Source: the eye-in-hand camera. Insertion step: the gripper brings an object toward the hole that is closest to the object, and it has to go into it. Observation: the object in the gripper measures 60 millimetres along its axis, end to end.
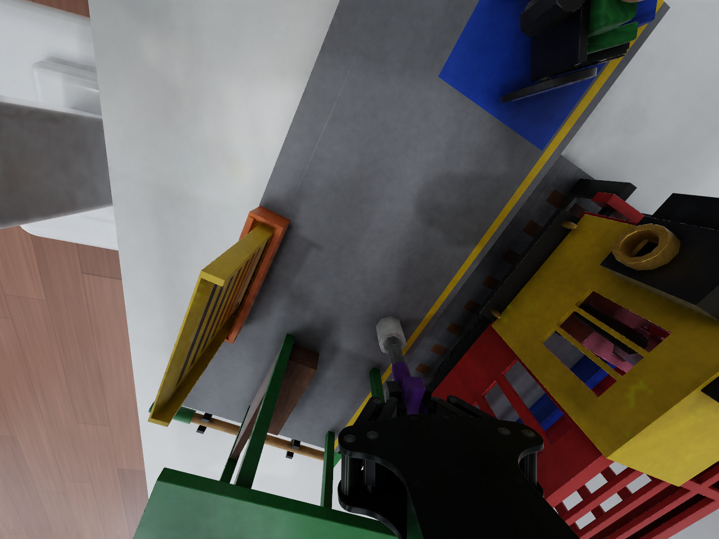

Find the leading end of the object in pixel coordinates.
(394, 346)
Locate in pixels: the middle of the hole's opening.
(392, 344)
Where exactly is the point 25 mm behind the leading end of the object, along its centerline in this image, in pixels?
(399, 368)
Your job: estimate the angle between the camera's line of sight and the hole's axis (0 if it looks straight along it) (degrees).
39
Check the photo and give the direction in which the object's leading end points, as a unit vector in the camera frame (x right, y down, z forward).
[-0.05, -0.39, 0.92]
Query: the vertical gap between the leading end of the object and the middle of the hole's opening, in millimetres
0
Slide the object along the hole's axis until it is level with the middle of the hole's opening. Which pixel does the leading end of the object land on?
(394, 346)
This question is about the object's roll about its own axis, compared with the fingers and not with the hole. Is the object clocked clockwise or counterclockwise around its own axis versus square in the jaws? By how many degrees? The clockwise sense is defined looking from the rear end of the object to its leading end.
Can't tell exactly from this view: somewhere between 26 degrees clockwise and 4 degrees counterclockwise. I'd look again from closer, or from another side.
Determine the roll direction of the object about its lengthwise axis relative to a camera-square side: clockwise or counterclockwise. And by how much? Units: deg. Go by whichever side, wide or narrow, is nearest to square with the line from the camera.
Can't tell exactly from this view: probably between 42 degrees clockwise and 12 degrees clockwise. A closer look or another angle would help.
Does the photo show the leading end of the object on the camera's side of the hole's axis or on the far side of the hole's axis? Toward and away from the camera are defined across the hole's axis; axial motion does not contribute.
Far side
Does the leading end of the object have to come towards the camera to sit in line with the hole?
Yes
